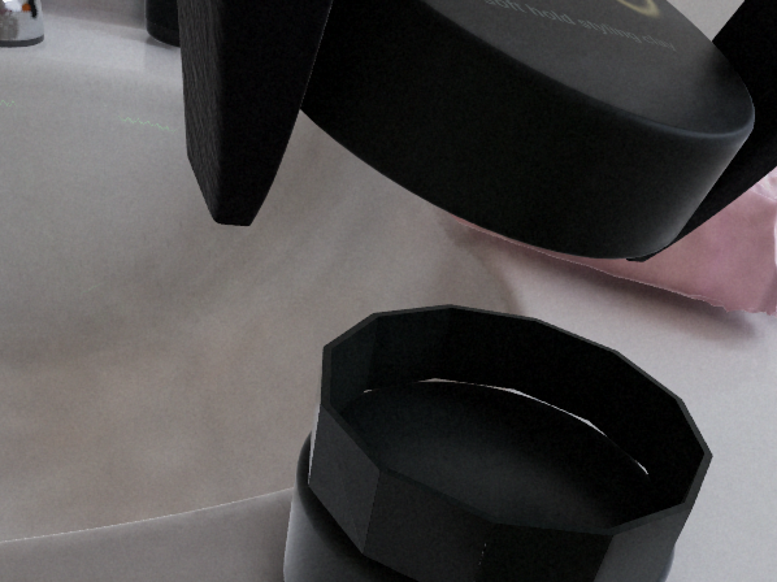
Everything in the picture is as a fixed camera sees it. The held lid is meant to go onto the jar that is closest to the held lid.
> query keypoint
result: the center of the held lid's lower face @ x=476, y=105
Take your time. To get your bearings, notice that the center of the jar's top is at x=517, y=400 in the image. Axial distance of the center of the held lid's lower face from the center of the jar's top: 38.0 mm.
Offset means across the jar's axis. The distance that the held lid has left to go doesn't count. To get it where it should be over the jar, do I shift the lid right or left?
right
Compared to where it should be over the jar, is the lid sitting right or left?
left
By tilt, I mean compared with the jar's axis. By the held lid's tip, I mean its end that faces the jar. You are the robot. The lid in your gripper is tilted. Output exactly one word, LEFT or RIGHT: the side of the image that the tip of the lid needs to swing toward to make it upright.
RIGHT
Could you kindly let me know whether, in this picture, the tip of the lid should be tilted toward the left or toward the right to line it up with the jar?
The tip should be tilted toward the right.
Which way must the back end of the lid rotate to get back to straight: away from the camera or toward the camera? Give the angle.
Away from the camera, 7°
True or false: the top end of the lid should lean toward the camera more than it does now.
False
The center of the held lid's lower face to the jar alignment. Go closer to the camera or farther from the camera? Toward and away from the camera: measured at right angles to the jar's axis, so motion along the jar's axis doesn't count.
Closer
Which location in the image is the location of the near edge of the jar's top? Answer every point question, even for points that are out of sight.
x=498, y=522
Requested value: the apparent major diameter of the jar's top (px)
404
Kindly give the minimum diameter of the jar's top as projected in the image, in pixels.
204
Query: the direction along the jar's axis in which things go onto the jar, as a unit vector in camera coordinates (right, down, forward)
[-0.22, 0.77, 0.60]
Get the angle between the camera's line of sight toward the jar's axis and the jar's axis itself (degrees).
60
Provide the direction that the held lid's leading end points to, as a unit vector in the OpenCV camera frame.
[-0.42, 0.61, 0.67]
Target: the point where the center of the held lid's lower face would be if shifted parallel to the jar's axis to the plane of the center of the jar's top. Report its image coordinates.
x=427, y=325
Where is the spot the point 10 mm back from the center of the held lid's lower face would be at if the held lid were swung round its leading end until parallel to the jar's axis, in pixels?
x=492, y=34
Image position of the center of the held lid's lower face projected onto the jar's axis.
x=589, y=169
